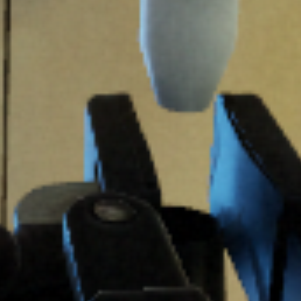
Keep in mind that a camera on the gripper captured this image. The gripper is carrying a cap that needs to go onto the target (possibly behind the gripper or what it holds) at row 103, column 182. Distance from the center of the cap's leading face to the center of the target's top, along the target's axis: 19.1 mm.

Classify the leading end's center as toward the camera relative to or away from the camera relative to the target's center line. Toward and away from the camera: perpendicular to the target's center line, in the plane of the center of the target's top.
toward
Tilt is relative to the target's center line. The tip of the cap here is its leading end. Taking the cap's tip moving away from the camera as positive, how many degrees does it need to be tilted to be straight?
-5°
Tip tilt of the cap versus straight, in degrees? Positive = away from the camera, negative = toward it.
+5°
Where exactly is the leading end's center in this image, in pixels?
[174, 222]
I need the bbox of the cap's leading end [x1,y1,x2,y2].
[124, 204, 225, 243]
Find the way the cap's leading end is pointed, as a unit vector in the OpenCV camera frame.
[0.02, -0.98, -0.19]
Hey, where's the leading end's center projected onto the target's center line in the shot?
[175, 215]
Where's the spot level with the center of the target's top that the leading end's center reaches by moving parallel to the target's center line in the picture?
[182, 109]
